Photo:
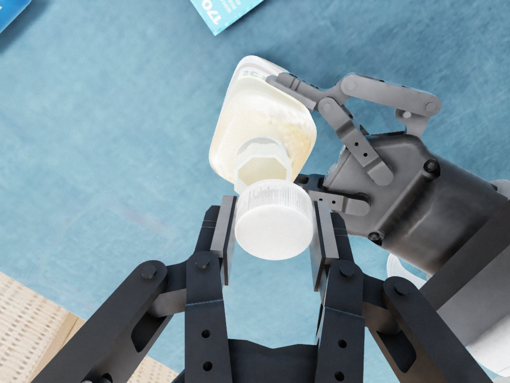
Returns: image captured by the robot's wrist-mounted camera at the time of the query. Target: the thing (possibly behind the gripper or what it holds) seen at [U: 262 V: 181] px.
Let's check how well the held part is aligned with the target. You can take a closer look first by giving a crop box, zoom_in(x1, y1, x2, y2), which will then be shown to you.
zoom_in(190, 140, 350, 300)
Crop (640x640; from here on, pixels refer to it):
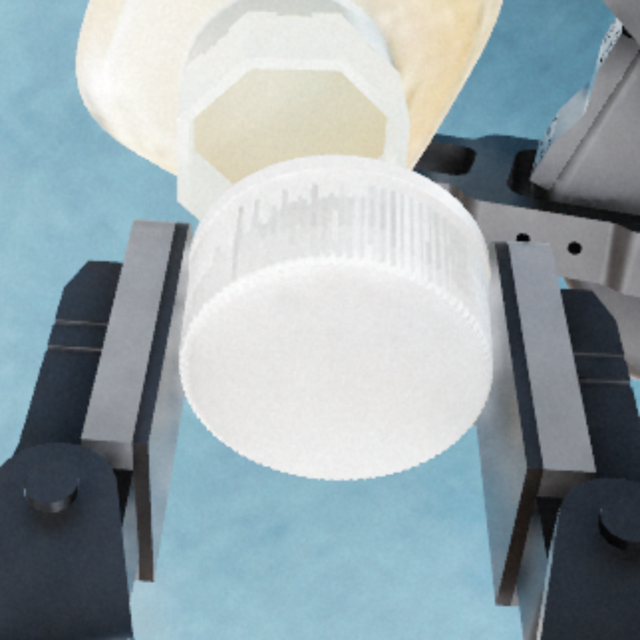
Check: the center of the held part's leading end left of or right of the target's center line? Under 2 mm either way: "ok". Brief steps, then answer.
Leading end at (337, 275), target at (290, 164)
Gap along the axis ≈ 12.0 mm
Pushed straight on, it lands at (333, 223)
Its miss has a component of 40.6 px right
Scale that way ≈ 7.77 px/mm
Offset = 40.6 / 7.77 = 5.2 mm
So: Right
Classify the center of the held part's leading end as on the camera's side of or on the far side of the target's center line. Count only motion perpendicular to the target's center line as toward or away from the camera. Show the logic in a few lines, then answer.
Leading end at (337, 275), target at (290, 164)
Gap along the axis ≈ 12.0 mm
Pushed straight on, it lands at (333, 223)
Its miss has a component of 61.1 px away from the camera
Scale that way ≈ 6.68 px/mm
Offset = 61.1 / 6.68 = 9.1 mm
So: Far side
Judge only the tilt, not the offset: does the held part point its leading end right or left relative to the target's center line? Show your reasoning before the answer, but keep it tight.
Leading end at (337, 275)
10 mm back along its center line: (335, 332)
If it were straight, that would be at (341, 324)
The difference has a component of 5.7 px left
At about 8.62 px/mm, that's 5.7 / 8.62 = 0.7 mm
Its tail end leans asin(0.7 / 10) = 4° that way, so its leading end points right
So: Right
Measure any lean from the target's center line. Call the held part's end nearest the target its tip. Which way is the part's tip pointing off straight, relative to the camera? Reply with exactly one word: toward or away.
toward
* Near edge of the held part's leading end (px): (332, 153)
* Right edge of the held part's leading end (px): (490, 275)
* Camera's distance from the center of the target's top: 16.4 cm
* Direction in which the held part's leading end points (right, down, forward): [0.07, -0.62, 0.78]
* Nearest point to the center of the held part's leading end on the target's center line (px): (291, 214)
